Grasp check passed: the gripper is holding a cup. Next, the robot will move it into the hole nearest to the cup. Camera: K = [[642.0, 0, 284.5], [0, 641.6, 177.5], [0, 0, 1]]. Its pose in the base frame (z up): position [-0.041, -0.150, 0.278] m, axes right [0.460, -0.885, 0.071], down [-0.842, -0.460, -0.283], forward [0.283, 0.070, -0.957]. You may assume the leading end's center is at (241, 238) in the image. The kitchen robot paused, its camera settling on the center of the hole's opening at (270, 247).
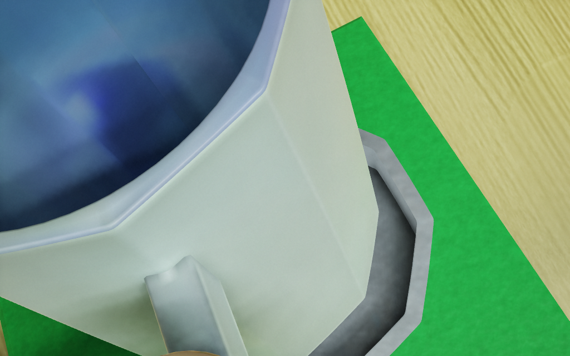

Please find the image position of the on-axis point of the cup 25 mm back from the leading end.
(212, 205)
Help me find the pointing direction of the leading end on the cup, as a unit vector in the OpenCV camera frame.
[0.24, 0.43, 0.87]
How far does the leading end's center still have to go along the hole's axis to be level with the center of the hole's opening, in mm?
6 mm
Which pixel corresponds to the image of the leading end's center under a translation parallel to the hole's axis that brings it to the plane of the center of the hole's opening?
(246, 244)
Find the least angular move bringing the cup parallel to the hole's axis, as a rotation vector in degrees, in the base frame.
[3, 0, 0]
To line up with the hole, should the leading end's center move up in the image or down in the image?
down
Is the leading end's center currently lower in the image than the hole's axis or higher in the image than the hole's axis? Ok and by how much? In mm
1 mm higher
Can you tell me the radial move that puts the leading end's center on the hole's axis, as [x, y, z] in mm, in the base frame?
[2.4, -6.7, 2.0]
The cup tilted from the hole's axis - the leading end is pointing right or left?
right
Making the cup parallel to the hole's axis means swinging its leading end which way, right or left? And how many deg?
3° left
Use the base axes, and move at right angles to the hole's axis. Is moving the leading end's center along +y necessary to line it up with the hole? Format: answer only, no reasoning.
no
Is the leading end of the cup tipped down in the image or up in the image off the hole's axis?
down
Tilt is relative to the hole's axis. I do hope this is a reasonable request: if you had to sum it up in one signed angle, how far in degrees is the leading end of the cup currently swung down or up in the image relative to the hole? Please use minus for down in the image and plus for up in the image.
-2°
